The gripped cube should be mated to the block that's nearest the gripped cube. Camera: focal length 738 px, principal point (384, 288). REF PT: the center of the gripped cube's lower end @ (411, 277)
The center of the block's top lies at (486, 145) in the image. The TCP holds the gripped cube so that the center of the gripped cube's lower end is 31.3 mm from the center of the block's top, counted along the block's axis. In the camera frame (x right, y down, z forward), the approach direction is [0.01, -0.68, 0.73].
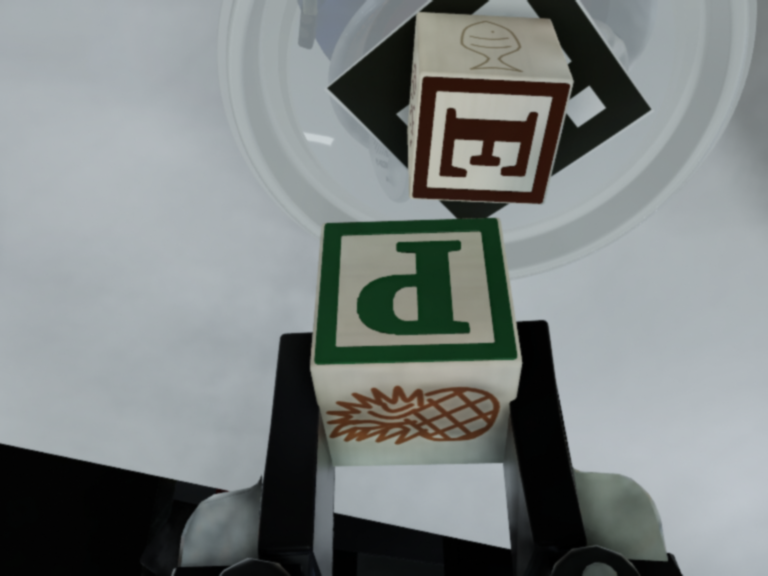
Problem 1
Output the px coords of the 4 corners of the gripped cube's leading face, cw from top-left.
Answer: (320, 219), (500, 214), (489, 326), (336, 330)
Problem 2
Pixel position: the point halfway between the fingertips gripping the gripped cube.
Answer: (413, 357)
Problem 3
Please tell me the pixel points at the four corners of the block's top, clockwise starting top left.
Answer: (419, 73), (576, 80), (545, 207), (408, 201)
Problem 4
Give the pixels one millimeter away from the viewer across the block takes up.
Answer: 4.2
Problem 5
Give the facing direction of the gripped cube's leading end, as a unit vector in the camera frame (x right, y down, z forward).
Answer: [0.00, -0.75, 0.66]
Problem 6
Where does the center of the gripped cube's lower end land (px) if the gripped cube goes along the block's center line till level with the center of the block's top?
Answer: (409, 177)
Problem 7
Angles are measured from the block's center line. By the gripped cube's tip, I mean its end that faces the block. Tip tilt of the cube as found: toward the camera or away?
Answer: As found, the tip is tilted 6° toward the camera.
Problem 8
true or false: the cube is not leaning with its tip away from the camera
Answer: true
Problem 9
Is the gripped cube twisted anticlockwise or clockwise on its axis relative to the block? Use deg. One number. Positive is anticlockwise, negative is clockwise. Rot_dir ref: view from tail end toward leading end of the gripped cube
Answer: 5
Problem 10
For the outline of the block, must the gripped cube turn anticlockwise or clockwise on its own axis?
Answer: clockwise
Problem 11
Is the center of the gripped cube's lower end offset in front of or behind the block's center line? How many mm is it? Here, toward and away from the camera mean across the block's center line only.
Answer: behind, 5.8 mm
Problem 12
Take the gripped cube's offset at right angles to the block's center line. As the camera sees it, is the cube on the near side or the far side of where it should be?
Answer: the far side
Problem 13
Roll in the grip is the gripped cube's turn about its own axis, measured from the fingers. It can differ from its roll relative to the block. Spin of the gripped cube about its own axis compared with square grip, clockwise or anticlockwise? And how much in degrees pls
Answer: clockwise, 1°
